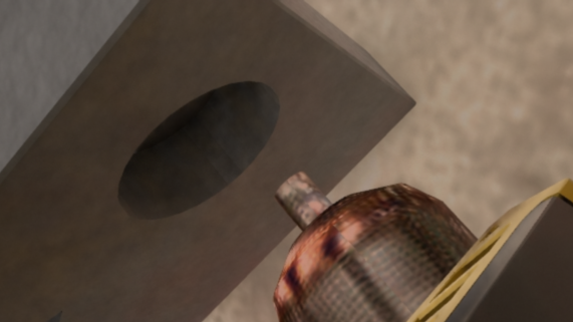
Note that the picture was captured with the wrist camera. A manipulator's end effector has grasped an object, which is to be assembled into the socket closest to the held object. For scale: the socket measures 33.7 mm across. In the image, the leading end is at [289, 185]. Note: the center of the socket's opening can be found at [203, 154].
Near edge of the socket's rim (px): [167, 117]
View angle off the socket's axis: 63 deg
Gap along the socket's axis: 15 mm
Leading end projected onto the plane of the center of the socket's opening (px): [238, 125]
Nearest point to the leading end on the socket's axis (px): [253, 215]
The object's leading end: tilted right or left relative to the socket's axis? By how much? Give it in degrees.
0 deg
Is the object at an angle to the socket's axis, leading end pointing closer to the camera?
Yes
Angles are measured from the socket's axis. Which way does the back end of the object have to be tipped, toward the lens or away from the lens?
Toward the lens
